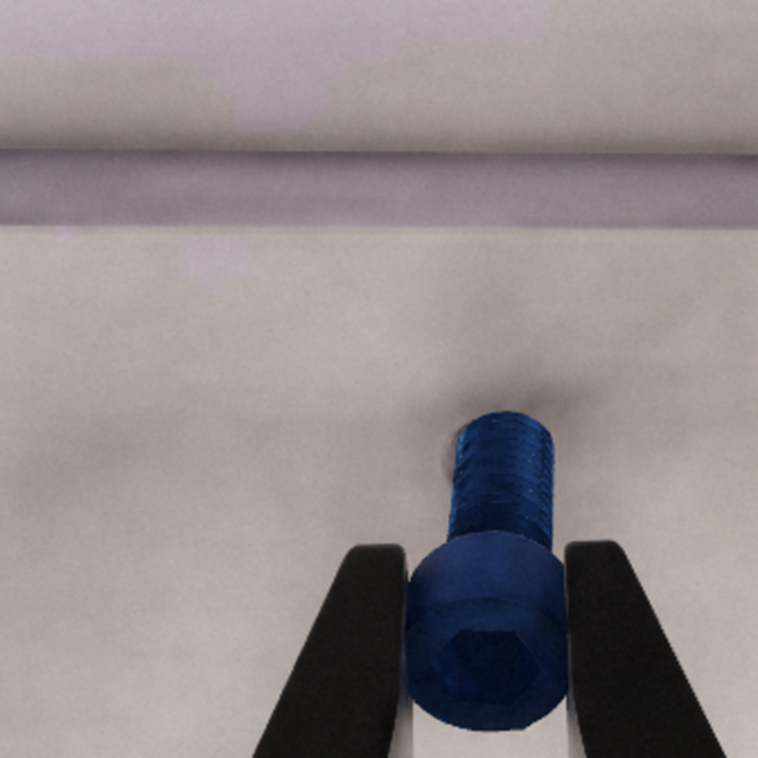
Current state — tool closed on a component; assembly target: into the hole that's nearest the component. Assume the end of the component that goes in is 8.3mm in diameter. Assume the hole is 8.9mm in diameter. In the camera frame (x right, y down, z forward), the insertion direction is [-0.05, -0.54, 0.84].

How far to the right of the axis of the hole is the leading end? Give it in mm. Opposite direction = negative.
0.7
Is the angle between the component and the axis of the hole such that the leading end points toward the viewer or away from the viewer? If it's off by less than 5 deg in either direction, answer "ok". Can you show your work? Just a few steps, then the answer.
Leading end at (505, 448)
20 mm back along its center line: (493, 598)
If it were straight, that would be at (515, 603)
The difference has a component of 6.1 px toward the viewer
At about 10.33 px/mm, that's 6.1 / 10.33 = 0.6 mm
Its tail end leans asin(0.6 / 20) = 2° that way, so its leading end points away from the viewer
So: ok
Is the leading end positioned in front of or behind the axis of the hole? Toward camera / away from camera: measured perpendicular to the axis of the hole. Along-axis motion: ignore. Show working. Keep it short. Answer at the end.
Leading end at (505, 448), hole at (498, 460)
Gap along the axis ≈ 4.4 mm
Pushed straight in, it lands at (504, 419)
Its miss has a component of 40.6 px toward the viewer
Scale that way ≈ 9.46 px/mm
Offset = 40.6 / 9.46 = 4.3 mm
So: In front
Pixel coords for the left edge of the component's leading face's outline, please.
(456, 449)
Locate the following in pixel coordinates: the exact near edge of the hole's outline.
(495, 417)
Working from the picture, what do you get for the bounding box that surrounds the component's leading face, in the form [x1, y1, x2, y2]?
[457, 408, 554, 488]
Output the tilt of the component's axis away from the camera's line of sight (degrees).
34 deg
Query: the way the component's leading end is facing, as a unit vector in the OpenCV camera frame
[0.04, -0.51, 0.86]
